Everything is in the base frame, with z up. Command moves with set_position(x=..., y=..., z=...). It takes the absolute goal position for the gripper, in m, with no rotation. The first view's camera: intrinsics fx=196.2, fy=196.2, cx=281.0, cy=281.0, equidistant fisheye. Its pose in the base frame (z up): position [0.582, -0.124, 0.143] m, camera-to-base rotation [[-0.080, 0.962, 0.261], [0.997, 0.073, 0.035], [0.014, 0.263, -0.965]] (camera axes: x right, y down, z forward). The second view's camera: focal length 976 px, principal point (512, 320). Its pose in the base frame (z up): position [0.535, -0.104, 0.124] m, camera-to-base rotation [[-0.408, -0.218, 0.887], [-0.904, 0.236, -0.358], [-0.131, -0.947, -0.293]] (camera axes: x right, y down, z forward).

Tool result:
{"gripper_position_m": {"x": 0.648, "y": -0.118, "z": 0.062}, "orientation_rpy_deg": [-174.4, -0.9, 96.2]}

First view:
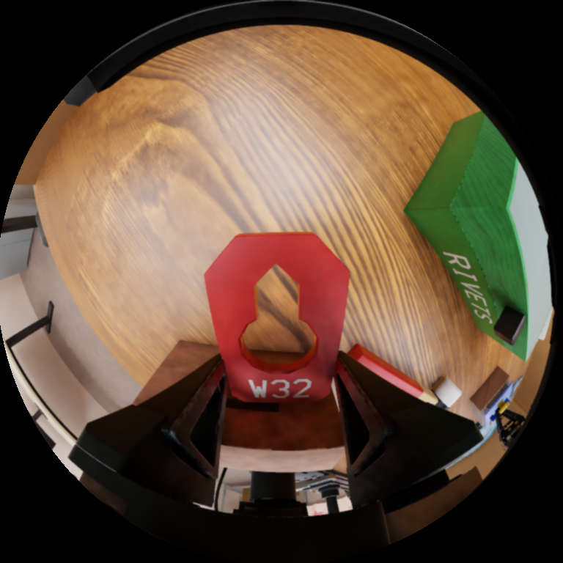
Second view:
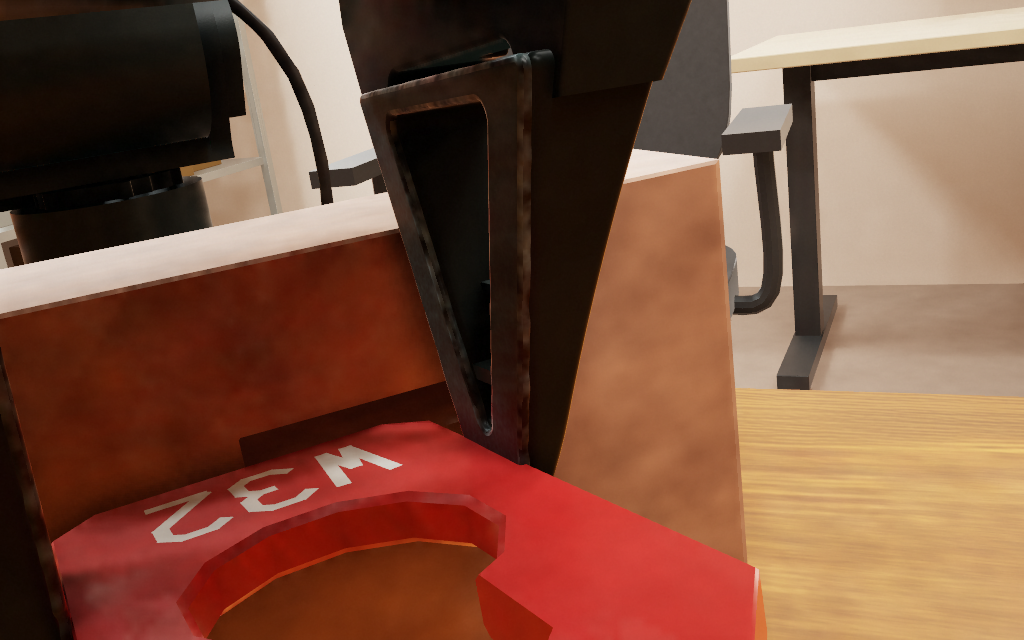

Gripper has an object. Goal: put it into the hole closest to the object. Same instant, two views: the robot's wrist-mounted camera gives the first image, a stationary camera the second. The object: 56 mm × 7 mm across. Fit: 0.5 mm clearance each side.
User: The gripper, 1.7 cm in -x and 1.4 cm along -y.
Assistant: set_position(x=0.631, y=-0.132, z=0.062)
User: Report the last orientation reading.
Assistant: [-174.4, -0.9, 96.2]
